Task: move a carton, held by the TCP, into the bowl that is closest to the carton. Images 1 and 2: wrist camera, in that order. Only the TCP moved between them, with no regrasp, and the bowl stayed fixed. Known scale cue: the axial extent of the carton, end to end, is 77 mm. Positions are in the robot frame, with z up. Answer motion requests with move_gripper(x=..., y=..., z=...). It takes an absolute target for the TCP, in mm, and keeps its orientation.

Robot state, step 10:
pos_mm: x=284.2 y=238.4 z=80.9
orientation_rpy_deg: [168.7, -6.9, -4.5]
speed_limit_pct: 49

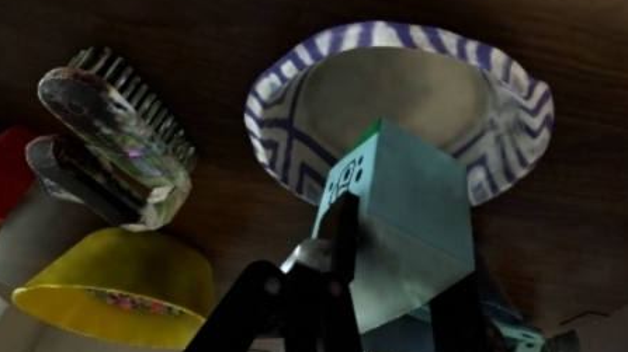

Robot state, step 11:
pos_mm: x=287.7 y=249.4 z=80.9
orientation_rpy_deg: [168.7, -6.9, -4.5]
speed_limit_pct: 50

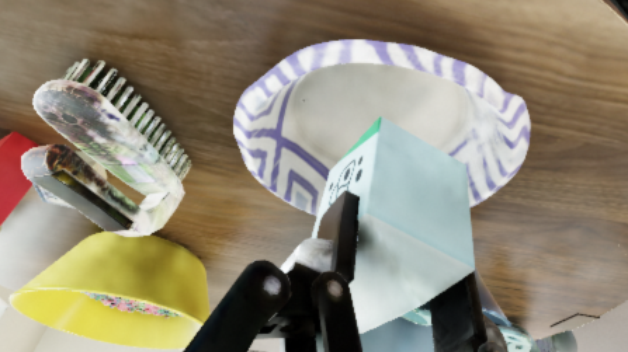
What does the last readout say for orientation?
[168.7, -6.9, -4.5]

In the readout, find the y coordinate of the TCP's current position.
249.4 mm
